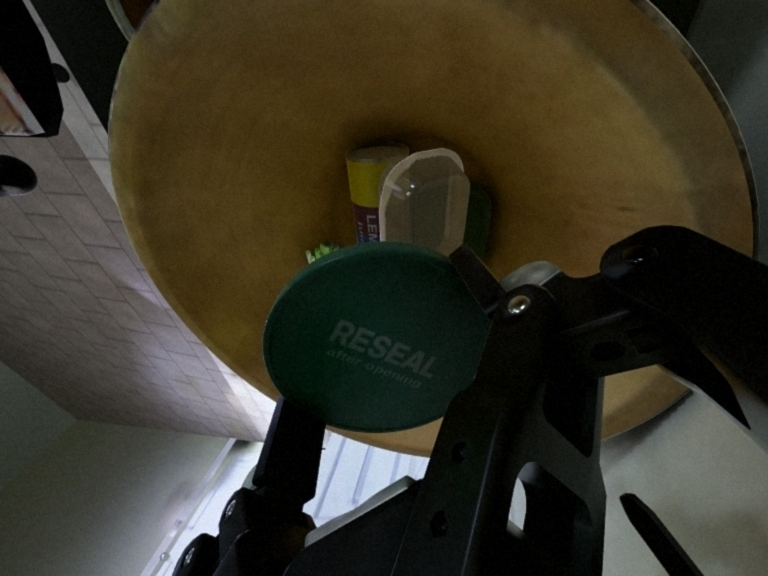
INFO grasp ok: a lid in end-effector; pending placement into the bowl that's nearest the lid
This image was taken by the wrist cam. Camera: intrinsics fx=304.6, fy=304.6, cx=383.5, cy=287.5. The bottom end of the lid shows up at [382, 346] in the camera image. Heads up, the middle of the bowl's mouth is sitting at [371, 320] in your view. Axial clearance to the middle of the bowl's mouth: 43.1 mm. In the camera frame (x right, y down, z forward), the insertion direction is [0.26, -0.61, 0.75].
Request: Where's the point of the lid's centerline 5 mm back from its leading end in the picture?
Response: [383, 354]

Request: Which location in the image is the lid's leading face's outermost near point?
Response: [415, 244]

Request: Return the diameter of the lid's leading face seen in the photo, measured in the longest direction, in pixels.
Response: 225 px

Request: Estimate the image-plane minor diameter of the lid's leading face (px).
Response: 177 px

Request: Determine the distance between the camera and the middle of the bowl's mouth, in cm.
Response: 17.7 cm

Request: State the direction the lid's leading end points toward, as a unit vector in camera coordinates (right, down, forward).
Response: [-0.06, -0.49, 0.87]

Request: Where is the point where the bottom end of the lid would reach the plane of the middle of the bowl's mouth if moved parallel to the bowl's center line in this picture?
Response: [405, 281]

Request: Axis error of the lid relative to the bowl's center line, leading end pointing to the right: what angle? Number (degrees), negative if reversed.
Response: -15

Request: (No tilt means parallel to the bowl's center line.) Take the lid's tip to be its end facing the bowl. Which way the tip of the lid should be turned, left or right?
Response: It should be turned to the right.

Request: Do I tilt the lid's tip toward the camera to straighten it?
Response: Yes.

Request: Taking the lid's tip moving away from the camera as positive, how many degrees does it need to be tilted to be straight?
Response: -15°

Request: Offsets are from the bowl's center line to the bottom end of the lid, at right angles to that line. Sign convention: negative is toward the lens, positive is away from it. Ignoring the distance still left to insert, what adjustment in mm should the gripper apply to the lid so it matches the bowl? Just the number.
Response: 36.1

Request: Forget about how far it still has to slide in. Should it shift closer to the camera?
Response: No
